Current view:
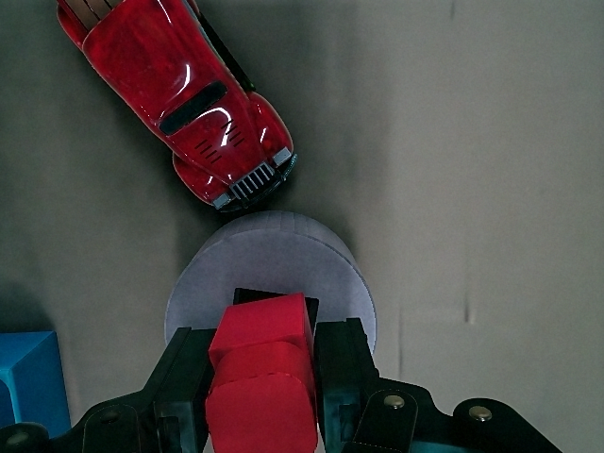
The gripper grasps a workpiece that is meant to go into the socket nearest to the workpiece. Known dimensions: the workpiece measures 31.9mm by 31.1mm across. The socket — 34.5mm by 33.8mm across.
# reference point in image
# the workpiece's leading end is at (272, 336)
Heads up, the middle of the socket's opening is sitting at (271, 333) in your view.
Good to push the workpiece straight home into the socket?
No. Turn the workpiece 20 degrees clockwise, as seen from its rear end. Then guide it straight in.
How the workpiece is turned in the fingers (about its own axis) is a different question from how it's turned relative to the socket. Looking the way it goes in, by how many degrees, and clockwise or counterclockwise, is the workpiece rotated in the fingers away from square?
It's rotated 8° counterclockwise away from square.
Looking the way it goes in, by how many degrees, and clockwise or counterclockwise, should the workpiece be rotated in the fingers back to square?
It should be rotated 8° clockwise back to square.
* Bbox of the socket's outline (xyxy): [224, 287, 319, 377]
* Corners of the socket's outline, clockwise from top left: (235, 287), (319, 299), (306, 377), (224, 366)
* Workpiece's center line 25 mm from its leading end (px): (268, 366)
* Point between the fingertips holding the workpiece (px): (269, 346)
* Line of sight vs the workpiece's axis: 24 degrees
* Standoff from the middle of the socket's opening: 2.4 mm
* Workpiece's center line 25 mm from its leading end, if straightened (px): (269, 368)
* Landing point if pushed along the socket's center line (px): (272, 333)
